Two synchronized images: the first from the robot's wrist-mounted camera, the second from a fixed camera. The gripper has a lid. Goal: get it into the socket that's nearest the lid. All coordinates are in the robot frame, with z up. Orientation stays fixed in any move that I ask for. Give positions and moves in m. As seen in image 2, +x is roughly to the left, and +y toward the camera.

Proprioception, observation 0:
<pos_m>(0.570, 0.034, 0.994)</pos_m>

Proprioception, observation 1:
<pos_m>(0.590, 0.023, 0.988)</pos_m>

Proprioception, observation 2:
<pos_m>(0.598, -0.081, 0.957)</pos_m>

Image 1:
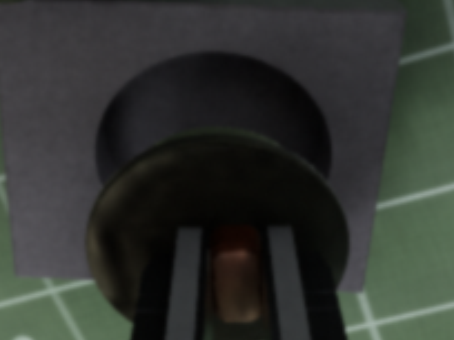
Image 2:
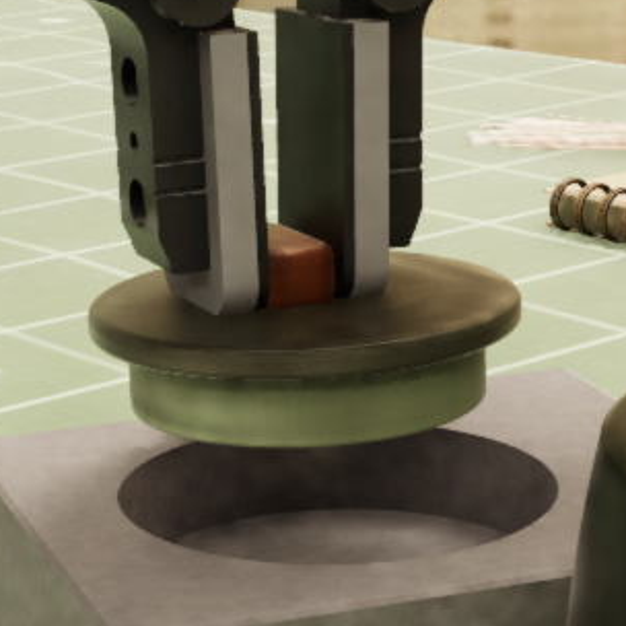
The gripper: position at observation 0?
(0.570, 0.034, 0.994)
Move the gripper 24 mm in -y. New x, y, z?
(0.598, -0.105, 0.957)
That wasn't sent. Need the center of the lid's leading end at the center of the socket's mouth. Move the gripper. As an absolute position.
(0.593, -0.075, 0.946)
